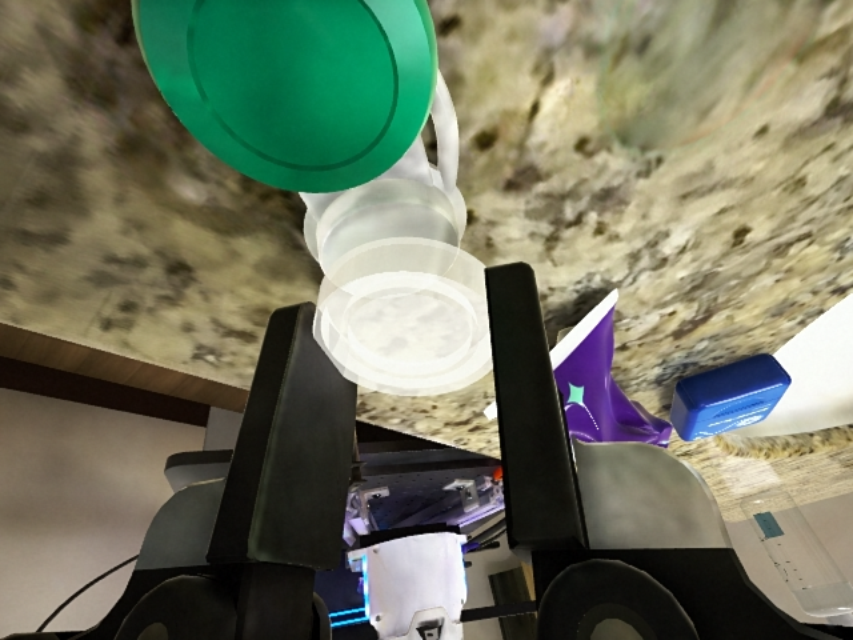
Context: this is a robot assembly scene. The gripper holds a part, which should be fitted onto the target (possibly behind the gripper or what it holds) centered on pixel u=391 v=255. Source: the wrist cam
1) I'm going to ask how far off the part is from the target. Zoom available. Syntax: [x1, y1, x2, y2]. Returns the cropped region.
[290, 130, 560, 400]
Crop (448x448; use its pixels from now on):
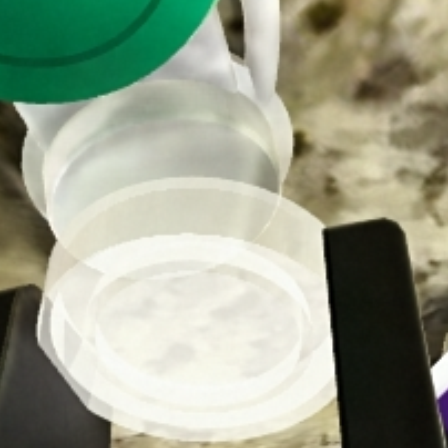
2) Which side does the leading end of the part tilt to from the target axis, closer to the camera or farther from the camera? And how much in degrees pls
6 degrees farther
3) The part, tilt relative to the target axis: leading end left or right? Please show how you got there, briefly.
Leading end at [201, 300]
10 mm back along its center line: [196, 376]
If it were straight, that would be at [216, 380]
The difference has a component of 19.3 px left
At about 10.42 px/mm, that's 19.3 / 10.42 = 1.9 mm
Its rear end leans asin(1.9 / 10) = 11° that way, so its leading end points right
Final answer: Right
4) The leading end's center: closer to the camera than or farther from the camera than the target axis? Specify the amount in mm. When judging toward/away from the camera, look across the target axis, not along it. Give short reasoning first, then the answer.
Leading end at [201, 300], target at [167, 207]
Gap along the axis ≈ 12.4 mm
Pushed straight on, it lands at [185, 218]
Its miss has a component of 14.6 px farther from the camera
Scale that way ≈ 6.34 px/mm
Offset = 14.6 / 6.34 = 2.3 mm
Final answer: 2.3 mm farther
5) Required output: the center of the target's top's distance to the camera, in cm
7.8 cm
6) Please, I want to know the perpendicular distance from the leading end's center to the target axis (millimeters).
2.9
